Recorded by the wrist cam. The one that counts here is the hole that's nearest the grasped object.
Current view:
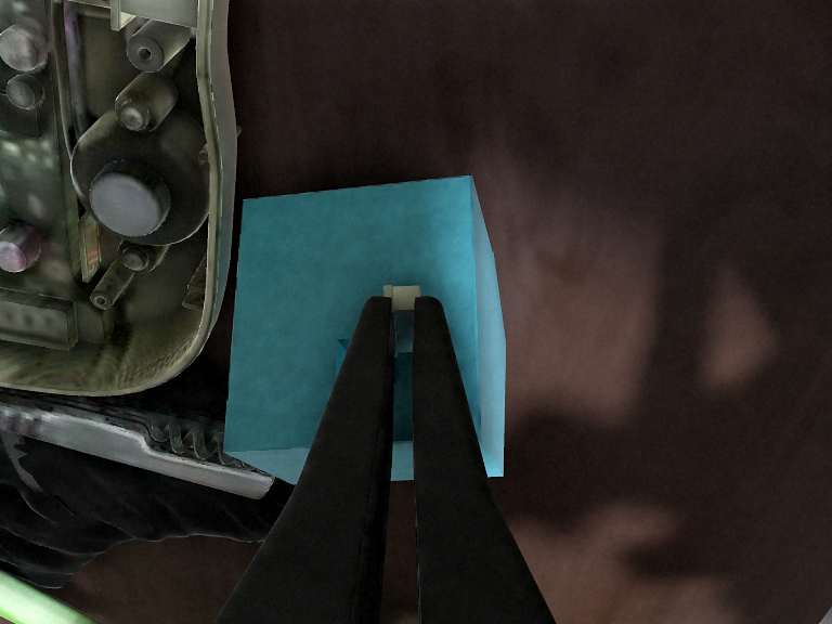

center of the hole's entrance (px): (366, 364)
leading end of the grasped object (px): (404, 343)
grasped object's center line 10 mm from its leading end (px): (403, 319)
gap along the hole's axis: 0.24 cm
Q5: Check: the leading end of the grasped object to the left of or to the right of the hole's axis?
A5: right
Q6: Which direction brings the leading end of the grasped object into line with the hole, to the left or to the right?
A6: left
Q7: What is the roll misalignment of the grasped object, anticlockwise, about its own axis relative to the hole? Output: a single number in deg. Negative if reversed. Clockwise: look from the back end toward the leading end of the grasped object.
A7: +3
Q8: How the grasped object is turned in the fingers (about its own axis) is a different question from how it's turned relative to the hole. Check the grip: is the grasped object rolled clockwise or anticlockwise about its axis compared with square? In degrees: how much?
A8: 4 deg anticlockwise
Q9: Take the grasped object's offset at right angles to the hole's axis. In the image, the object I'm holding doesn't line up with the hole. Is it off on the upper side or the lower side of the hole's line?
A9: upper
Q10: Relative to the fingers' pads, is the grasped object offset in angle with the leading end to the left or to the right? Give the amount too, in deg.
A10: 0 deg
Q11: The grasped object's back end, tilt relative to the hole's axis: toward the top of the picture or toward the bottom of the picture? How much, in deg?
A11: 1 deg up
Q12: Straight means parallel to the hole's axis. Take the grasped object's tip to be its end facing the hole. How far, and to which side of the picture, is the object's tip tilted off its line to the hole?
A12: 11° to the left
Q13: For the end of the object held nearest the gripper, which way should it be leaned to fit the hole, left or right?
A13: left
